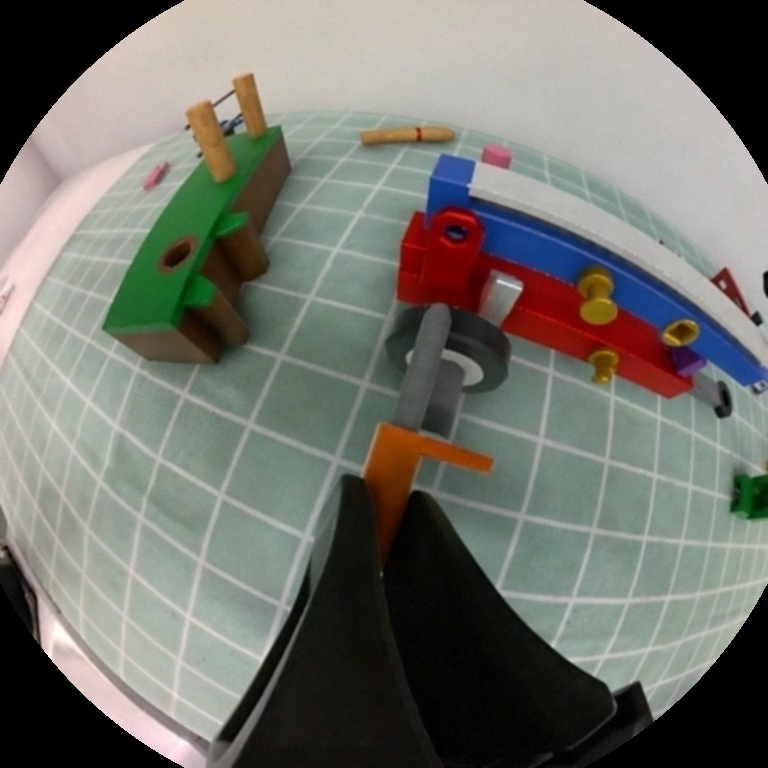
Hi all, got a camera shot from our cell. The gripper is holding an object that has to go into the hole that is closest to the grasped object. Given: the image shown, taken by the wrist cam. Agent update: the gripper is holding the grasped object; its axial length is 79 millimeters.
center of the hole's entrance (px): (454, 236)
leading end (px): (441, 306)
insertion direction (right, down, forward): [0.30, -0.90, 0.31]
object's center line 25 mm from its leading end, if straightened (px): (419, 383)
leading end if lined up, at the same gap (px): (437, 300)
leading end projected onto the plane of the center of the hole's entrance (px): (457, 243)
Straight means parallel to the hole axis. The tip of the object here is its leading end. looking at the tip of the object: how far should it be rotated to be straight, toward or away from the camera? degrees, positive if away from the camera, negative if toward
+9°
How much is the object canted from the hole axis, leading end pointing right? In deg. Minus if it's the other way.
1
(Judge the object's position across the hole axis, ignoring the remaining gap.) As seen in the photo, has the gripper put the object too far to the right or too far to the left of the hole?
It has put it too far to the right.
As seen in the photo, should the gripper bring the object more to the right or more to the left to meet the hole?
It should bring it more to the left.
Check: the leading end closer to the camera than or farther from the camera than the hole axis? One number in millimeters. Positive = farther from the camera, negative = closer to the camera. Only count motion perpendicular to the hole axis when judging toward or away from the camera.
2.6
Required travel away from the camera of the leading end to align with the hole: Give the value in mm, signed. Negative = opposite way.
-2.6
